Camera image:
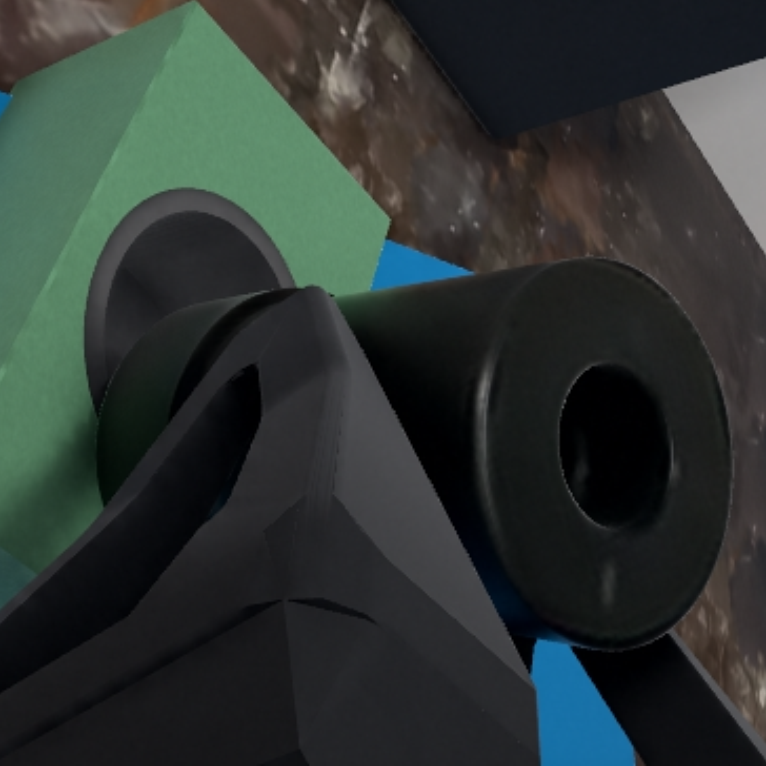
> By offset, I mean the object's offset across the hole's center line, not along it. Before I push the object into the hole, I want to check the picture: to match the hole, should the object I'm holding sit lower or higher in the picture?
higher

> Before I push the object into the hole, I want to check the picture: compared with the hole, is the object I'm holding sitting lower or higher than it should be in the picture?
lower

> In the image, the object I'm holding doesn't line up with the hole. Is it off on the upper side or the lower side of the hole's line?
lower

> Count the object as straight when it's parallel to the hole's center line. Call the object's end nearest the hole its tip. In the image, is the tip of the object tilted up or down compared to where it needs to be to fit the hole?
up

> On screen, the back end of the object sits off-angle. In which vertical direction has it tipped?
Down

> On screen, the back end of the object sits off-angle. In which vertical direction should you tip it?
Up

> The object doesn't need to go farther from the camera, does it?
Yes, it does.

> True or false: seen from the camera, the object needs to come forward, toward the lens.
False

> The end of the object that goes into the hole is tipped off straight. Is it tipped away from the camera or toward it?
away
